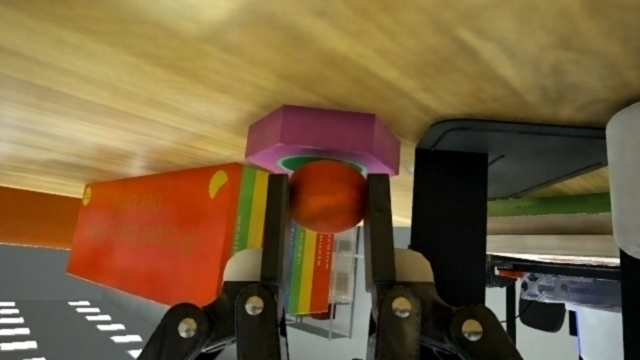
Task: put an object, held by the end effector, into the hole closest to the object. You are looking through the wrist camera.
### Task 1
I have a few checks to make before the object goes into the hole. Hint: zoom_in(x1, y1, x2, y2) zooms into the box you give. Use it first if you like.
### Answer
zoom_in(210, 80, 440, 310)
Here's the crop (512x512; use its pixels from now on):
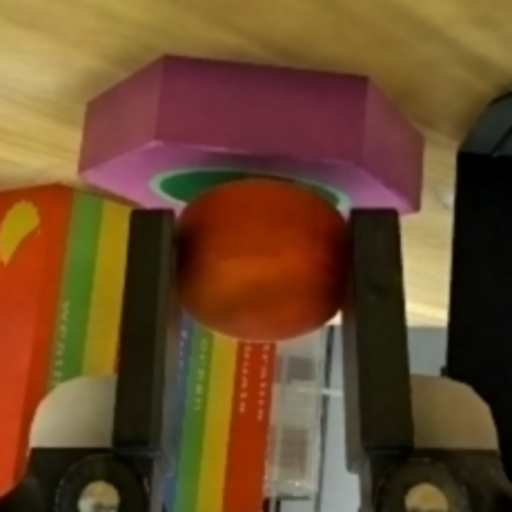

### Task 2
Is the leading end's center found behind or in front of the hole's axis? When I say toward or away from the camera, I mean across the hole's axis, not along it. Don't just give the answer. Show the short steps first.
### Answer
Leading end at (262, 234), hole at (249, 195)
Gap along the axis ≈ 11.1 mm
Pushed straight in, it lands at (267, 171)
Its miss has a component of 25.6 px toward the viewer
Scale that way ≈ 1.32 px/mm
Offset = 25.6 / 1.32 = 19.4 mm
Answer: In front

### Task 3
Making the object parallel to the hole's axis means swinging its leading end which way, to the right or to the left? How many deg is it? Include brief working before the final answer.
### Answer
Leading end at (262, 234)
10 mm back along its center line: (259, 282)
If it were straight, that would be at (256, 292)
The difference has a component of 1.9 px to the right
At about 6.03 px/mm, that's 1.9 / 6.03 = 0.3 mm
Its back end leans asin(0.3 / 10) = 2° that way, so its leading end points to the left
Answer: Right, 2°

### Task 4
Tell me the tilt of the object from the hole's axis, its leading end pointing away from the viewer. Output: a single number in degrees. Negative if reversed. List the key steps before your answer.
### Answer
If it were straight, the object would be seen about 79° from end-on
It's seen about 52° from end-on
Its back end leans 79 - 52 = 27° toward the viewer, so its leading end points away from the viewer
Answer: 27

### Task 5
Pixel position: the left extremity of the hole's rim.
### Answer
(159, 187)

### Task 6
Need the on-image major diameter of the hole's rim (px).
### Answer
180 px

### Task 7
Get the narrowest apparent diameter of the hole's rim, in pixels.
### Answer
42 px

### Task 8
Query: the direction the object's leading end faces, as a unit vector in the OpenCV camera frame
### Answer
[0.05, -0.78, 0.63]

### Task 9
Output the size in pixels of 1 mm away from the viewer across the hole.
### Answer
1.2
